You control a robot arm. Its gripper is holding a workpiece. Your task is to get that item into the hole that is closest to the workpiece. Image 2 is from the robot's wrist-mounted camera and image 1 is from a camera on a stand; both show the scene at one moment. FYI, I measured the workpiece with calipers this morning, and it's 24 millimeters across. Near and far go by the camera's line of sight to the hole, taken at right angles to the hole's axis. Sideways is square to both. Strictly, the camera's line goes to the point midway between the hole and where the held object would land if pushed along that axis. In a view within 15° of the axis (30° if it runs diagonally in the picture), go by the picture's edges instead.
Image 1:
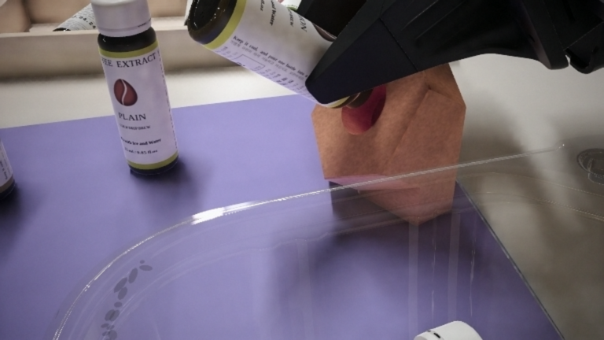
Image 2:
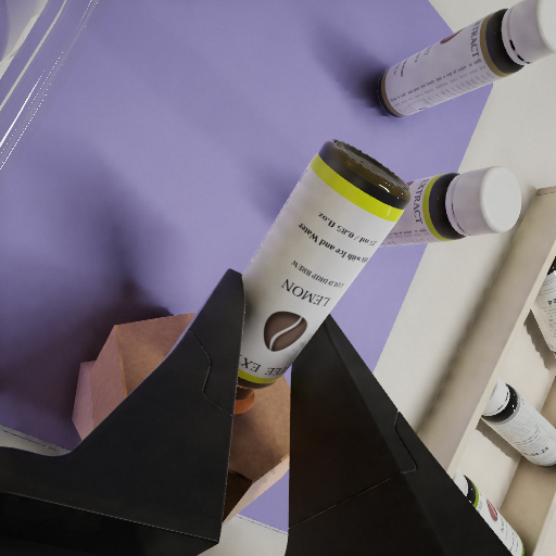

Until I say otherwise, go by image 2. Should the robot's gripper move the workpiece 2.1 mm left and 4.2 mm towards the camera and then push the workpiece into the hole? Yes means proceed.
No. That move goes the wrong way. Tilt the workpiece's back end 5 deg away from the camera, pivoting on its leading end. Shift the workpiece 2.1 mm left and 4.2 mm away from the camera. Then slide it straight in.
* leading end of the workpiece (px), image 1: [358, 88]
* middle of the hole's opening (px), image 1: [363, 103]
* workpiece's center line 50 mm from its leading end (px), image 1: [256, 32]
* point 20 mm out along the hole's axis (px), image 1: [323, 86]
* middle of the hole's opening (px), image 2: [217, 381]
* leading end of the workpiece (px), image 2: [229, 377]
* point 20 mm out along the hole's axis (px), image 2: [251, 330]
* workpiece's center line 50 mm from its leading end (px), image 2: [323, 236]
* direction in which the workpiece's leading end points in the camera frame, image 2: [-0.49, 0.76, 0.42]
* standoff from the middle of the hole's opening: 5.9 mm
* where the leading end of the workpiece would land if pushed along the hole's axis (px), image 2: [219, 392]
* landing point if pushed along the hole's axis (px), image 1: [369, 93]
